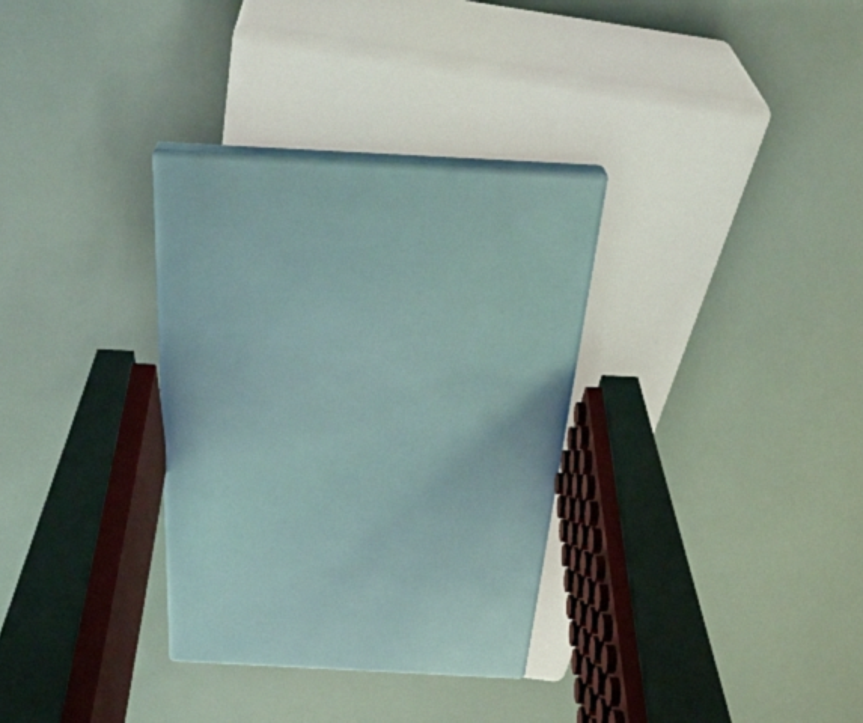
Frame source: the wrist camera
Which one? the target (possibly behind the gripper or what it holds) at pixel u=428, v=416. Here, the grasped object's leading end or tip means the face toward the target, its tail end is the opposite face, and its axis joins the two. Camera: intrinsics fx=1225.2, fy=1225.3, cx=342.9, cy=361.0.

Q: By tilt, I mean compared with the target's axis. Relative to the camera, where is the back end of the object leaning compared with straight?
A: Toward the camera

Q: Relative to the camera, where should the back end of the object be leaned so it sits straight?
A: Away from the camera

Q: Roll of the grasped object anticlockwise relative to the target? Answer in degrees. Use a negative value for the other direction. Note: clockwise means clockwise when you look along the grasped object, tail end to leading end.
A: 6

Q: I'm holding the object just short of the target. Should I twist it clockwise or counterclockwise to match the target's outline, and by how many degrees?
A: Clockwise, 6 degrees.

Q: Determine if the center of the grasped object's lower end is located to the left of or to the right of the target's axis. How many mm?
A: Left, 9.4 mm

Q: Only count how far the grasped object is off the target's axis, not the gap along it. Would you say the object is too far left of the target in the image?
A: Yes

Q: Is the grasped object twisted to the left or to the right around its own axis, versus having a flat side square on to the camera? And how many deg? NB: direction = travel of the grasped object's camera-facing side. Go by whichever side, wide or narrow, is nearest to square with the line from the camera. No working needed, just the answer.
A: Right, 2°

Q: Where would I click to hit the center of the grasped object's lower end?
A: (361, 434)

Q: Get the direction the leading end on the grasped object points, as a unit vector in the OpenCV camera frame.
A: [0.02, -0.51, 0.86]

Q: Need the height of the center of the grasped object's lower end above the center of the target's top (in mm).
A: 3.7 mm

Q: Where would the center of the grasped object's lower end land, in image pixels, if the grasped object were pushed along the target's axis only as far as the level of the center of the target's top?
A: (362, 419)

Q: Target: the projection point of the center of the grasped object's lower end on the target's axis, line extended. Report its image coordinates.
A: (428, 432)
